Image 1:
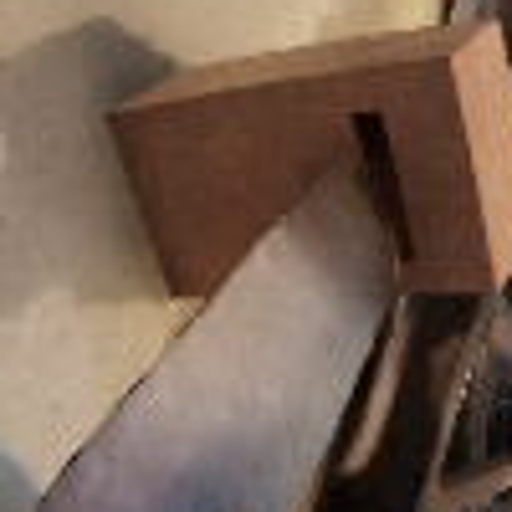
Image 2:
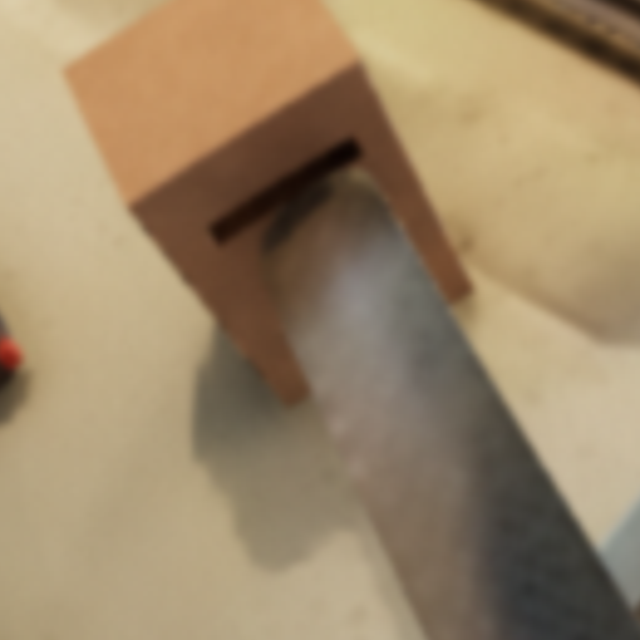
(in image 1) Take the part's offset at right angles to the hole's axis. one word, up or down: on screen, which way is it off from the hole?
down
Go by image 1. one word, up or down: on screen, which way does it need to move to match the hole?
up
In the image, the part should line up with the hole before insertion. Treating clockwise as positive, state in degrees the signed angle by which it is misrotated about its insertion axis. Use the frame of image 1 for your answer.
-13°
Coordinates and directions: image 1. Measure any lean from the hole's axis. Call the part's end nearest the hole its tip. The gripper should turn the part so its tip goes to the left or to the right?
So the tip goes to the right.
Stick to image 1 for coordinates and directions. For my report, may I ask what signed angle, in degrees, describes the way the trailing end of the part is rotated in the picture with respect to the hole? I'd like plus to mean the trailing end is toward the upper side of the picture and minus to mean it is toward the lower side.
+6°
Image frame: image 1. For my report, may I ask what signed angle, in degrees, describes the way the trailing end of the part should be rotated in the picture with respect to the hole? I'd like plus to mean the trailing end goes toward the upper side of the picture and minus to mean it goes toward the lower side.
-6°
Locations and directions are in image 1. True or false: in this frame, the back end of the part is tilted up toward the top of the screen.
True
